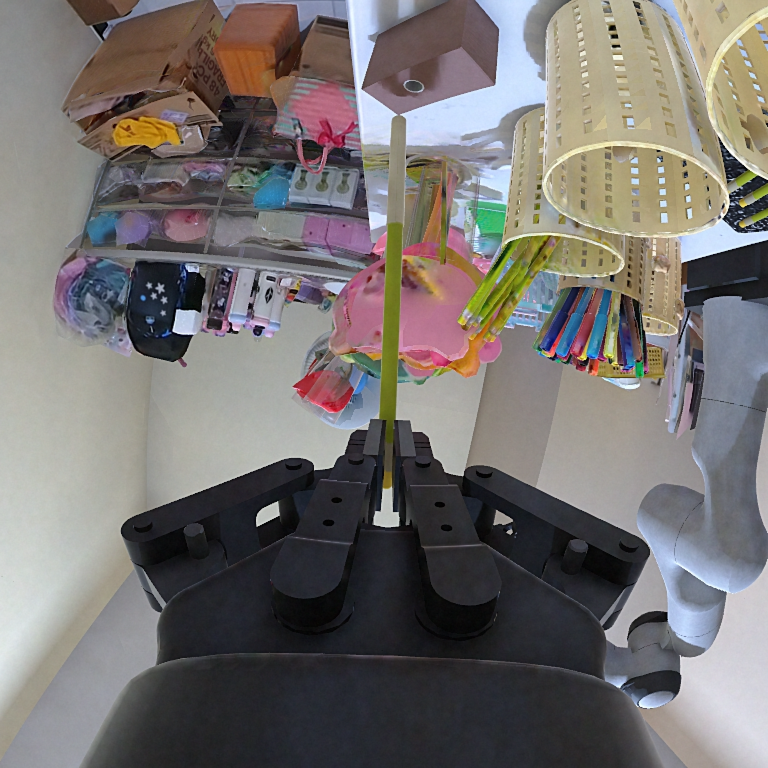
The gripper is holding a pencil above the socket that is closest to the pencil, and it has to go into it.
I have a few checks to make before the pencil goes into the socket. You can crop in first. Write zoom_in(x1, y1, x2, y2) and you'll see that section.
zoom_in(340, 60, 450, 170)
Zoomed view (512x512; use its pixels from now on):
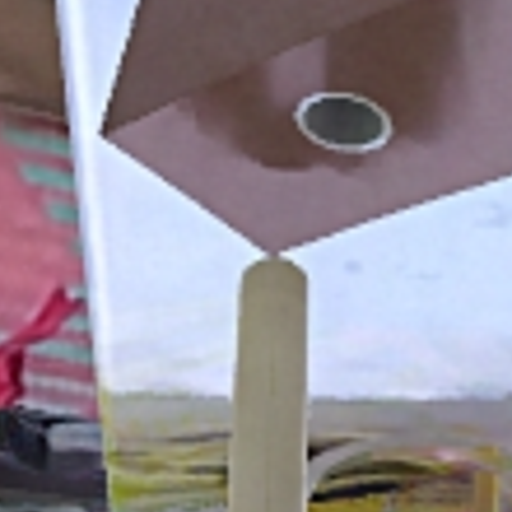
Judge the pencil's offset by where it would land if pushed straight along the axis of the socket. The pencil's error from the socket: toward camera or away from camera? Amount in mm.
Away from camera, 6.4 mm.
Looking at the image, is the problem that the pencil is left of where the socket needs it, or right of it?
It's left of it.
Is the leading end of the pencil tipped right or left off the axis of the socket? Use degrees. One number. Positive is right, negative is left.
-7
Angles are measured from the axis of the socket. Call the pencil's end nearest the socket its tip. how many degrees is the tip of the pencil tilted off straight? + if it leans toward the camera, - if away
-5°
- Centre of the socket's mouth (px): (343, 122)
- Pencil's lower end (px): (275, 270)
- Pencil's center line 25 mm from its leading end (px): (268, 447)
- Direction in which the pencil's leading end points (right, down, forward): [0.04, -1.00, 0.00]
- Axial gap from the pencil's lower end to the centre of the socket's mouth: 1.88 cm
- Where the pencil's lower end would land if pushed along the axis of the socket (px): (302, 149)
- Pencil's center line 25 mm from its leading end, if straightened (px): (234, 453)
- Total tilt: 9°
